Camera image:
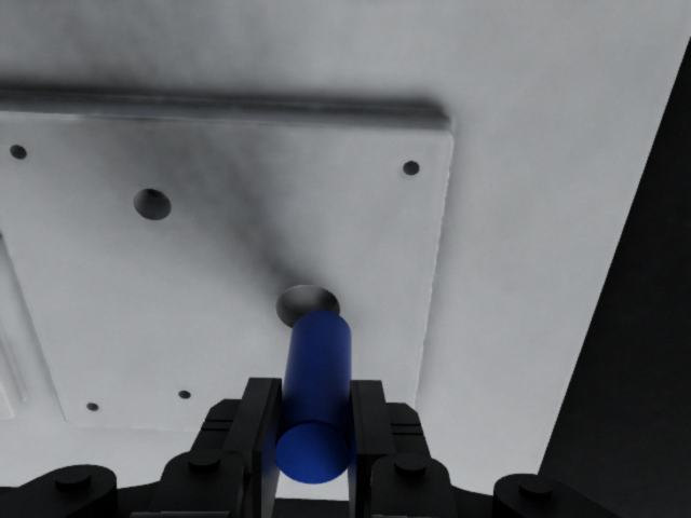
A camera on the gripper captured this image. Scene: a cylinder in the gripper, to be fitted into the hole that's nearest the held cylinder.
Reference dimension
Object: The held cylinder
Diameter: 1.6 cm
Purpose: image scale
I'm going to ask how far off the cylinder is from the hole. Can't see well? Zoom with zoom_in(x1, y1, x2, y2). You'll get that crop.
zoom_in(170, 108, 580, 518)
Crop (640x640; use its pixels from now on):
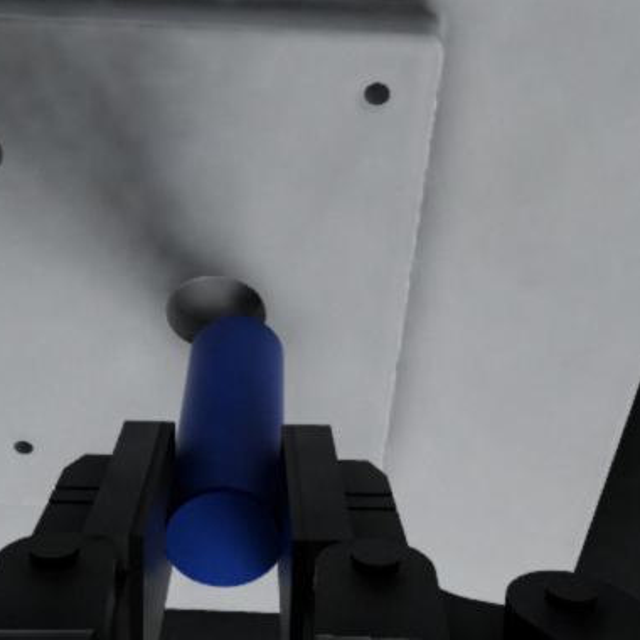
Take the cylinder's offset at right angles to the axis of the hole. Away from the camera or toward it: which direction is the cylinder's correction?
Toward the camera.
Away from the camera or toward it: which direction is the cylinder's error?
Away from the camera.
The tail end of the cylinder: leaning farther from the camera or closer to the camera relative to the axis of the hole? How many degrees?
15.8 degrees closer
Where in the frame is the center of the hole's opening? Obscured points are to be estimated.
(215, 314)
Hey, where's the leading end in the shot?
(237, 356)
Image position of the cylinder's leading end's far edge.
(233, 396)
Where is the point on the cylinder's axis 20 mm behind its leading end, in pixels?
(232, 419)
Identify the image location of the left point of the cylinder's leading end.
(190, 352)
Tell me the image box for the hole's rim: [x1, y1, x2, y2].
[165, 276, 265, 349]
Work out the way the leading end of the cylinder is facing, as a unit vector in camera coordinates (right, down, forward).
[0.01, -0.39, 0.92]
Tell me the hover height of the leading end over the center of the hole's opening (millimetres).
6.4
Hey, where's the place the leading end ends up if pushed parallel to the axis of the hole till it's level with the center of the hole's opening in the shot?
(238, 330)
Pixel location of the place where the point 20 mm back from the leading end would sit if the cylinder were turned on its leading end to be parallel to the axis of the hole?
(230, 446)
